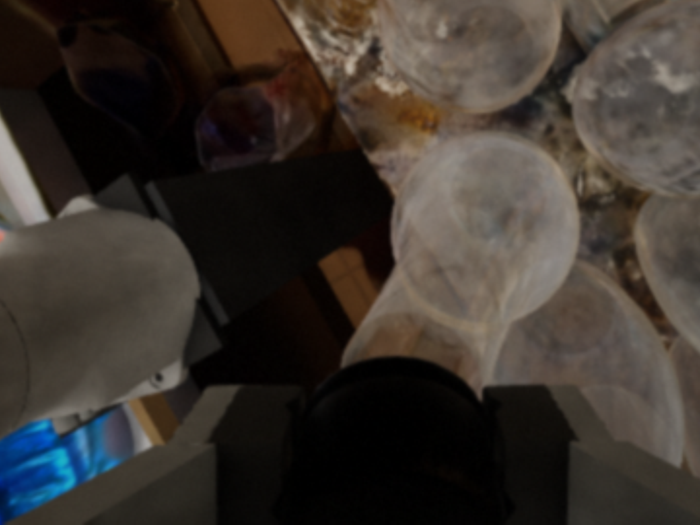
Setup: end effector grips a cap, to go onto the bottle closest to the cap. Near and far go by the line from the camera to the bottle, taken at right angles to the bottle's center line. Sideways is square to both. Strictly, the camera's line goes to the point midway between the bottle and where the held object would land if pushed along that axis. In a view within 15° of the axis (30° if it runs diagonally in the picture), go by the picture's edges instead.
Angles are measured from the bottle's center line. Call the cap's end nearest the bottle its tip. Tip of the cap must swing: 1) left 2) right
2

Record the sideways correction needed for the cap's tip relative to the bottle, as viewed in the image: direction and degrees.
Right, 19°

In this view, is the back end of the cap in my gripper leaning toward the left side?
No

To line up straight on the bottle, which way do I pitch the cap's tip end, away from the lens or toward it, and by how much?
Away from the lens, 9°

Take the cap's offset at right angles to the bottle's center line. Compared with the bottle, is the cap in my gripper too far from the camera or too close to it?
It's too close to the camera.

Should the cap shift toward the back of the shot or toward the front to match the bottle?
Toward the back

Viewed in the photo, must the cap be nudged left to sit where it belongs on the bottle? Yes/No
Yes
